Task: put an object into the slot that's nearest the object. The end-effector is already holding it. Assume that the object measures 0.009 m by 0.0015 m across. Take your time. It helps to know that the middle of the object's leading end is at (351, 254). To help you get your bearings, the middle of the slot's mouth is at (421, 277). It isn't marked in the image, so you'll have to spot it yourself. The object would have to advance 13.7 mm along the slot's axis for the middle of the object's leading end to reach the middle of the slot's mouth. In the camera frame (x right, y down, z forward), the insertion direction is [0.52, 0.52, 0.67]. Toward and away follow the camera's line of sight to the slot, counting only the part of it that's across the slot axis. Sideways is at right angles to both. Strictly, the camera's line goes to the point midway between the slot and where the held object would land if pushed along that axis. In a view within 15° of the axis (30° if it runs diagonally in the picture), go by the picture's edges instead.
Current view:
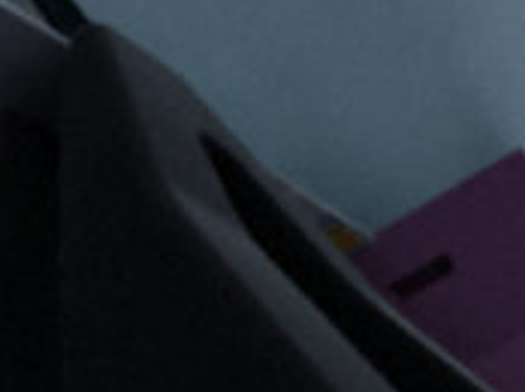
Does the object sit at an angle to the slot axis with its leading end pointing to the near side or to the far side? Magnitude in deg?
19 degrees to the far side
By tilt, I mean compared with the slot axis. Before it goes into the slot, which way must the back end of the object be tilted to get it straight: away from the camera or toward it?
The back end must be tilted 19° away from the camera.
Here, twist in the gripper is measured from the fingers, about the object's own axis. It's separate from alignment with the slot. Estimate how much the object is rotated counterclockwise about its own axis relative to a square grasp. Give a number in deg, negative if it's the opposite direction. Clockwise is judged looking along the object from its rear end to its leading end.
2
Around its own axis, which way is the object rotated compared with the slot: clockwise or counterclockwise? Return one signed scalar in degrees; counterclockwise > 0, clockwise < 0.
3
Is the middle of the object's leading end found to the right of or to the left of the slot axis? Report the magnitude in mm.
6.7 mm left
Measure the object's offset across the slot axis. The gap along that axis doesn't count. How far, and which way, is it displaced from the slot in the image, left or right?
6.7 mm left
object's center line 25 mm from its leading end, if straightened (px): (269, 158)
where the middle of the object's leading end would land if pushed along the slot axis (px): (387, 297)
